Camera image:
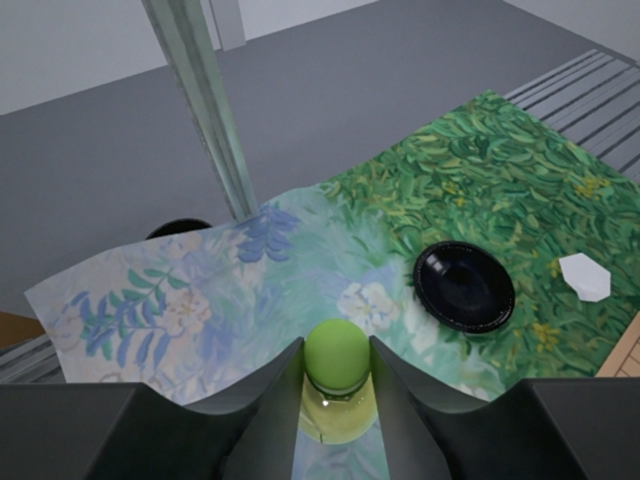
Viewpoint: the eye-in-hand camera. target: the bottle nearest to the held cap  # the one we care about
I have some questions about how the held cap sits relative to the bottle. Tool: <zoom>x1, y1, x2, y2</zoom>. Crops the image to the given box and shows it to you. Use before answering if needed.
<zoom>260, 300, 390, 430</zoom>
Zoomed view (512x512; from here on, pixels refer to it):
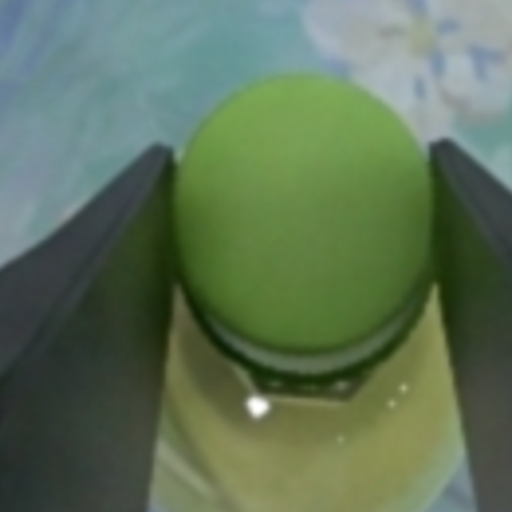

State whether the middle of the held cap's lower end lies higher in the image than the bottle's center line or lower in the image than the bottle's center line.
higher

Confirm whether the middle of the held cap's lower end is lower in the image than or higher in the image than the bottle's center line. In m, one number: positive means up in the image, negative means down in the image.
0.0049

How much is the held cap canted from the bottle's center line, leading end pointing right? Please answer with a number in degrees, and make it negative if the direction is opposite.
4

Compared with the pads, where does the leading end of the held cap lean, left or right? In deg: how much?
0 deg

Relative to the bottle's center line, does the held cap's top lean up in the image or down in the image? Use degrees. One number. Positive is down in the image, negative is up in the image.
-1
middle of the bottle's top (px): (309, 283)
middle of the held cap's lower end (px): (305, 236)
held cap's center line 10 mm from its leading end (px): (304, 221)
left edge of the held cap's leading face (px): (171, 238)
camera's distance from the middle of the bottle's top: 15.7 cm
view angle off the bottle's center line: 8 deg
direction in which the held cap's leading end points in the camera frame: [0.07, 0.53, 0.85]

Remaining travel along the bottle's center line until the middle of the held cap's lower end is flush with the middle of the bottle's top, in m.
Can't tell exactly when looking along the axis: probably 0.0000 to 0.0090 m. A look from the side would help.
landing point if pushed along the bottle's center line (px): (303, 241)
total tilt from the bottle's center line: 4 deg
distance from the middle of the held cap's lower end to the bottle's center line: 0.0050 m
